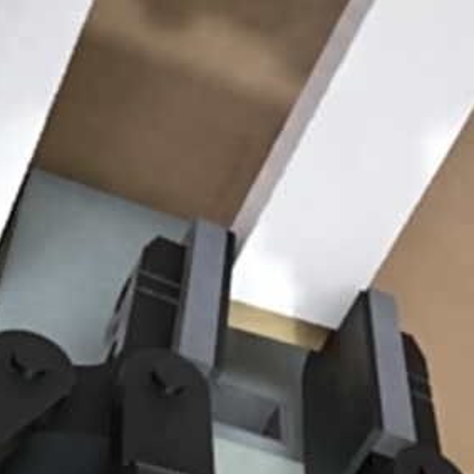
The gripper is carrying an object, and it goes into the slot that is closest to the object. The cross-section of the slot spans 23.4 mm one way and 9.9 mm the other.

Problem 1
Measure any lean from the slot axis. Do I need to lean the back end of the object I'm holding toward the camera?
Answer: Yes.

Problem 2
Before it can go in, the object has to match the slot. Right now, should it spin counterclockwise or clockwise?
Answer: clockwise

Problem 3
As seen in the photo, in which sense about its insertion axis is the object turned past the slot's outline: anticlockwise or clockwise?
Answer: anticlockwise

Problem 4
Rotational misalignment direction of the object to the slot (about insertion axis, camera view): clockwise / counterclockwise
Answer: counterclockwise

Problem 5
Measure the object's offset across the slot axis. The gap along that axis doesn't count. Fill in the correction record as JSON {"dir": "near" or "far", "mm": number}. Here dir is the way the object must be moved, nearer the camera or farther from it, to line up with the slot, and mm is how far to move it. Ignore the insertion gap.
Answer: {"dir": "near", "mm": 2}

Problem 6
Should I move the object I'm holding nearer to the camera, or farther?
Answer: I should move it nearer.

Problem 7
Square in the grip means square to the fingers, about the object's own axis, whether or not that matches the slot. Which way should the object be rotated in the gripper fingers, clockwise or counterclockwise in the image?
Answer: Clockwise

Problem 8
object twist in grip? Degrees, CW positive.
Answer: -8°
